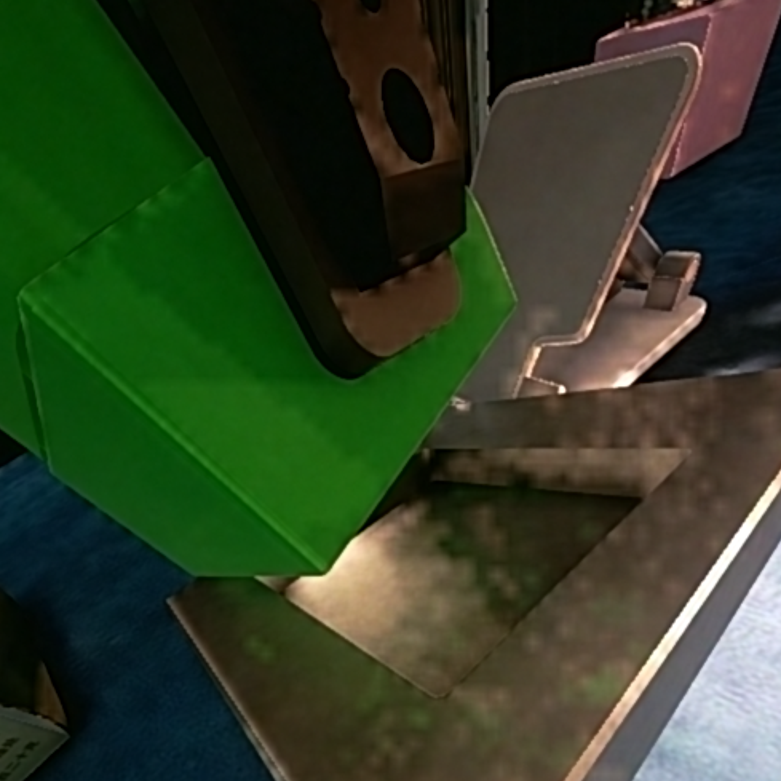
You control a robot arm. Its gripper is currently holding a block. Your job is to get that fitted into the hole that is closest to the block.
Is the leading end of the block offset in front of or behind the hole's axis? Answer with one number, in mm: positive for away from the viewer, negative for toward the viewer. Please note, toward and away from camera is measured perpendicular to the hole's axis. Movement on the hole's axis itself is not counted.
13

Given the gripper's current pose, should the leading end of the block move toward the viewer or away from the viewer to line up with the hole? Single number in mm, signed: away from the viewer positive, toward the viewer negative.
-13

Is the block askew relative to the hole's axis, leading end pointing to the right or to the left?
right

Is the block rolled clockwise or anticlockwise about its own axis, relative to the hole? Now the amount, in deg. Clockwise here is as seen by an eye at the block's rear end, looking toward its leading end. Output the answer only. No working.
anticlockwise, 10°

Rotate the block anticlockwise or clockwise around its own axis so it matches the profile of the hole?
clockwise

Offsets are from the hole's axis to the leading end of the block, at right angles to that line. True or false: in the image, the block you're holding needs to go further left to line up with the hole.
False

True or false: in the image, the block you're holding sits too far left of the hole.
True

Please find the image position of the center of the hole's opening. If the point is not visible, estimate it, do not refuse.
[428, 521]

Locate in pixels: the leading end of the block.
[327, 467]

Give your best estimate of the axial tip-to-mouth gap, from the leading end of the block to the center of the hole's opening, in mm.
15 mm

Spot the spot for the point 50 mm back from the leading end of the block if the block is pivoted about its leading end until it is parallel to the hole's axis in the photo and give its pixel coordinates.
[175, 138]

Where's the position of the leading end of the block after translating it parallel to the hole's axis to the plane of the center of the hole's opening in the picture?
[354, 525]

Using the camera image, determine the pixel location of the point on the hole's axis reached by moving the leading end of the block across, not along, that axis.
[406, 453]
